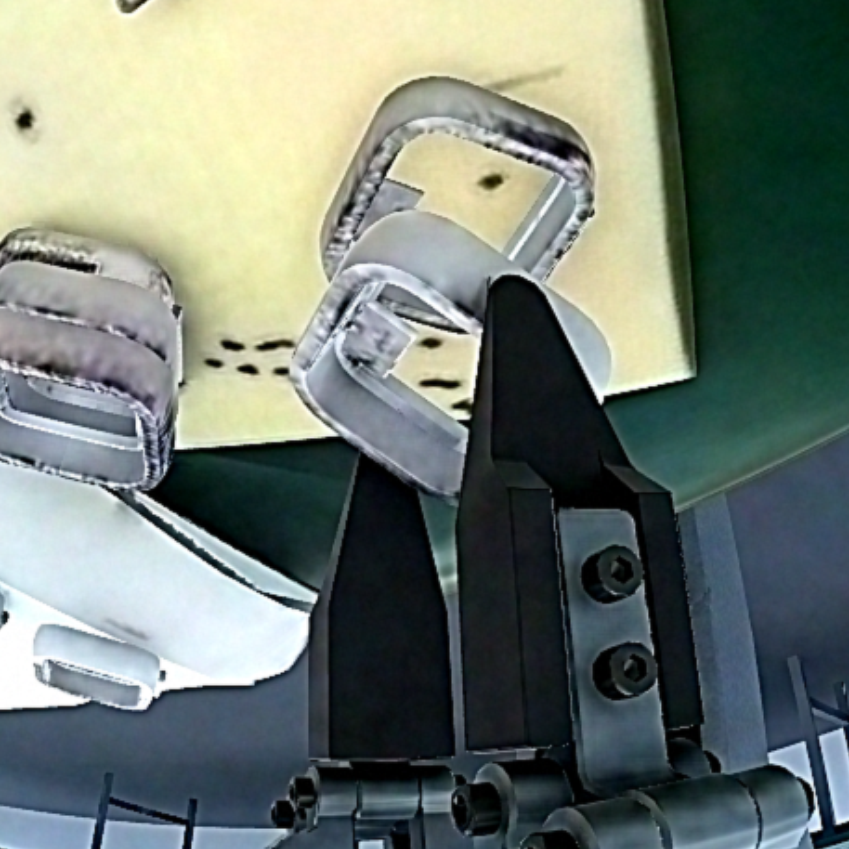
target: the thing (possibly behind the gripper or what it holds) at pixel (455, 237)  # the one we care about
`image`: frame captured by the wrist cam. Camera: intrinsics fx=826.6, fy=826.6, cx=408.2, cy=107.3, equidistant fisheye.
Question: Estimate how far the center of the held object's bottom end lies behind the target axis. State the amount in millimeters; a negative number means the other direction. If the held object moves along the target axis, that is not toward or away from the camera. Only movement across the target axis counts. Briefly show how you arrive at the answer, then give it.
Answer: Leading end at (452, 351), target at (455, 237)
Gap along the axis ≈ 25.6 mm
Pushed straight on, it lands at (449, 245)
Its miss has a component of 8.0 px away from the viewer
Scale that way ≈ 4.09 px/mm
Offset = 8.0 / 4.09 = 2.0 mm
=> 2.0

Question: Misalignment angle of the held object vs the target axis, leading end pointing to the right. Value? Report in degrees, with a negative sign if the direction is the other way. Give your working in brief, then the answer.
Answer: Leading end at (452, 351)
10 mm back along its center line: (423, 394)
If it were straight, that would be at (453, 400)
The difference has a component of 30.0 px to the left
At about 6.6 px/mm, that's 30.0 / 6.6 = 4.5 mm
Its back end leans asin(4.5 / 10) = 27° that way, so its leading end points to the right
=> 27

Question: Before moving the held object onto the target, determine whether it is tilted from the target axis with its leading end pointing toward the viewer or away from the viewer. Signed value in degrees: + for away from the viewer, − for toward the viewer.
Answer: 3

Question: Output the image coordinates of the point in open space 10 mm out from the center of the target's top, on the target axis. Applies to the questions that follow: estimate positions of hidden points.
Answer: (456, 275)

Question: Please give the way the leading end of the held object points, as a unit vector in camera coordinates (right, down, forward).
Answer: [0.47, -0.46, 0.75]

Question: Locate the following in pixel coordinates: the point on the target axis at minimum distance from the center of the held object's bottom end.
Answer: (458, 343)
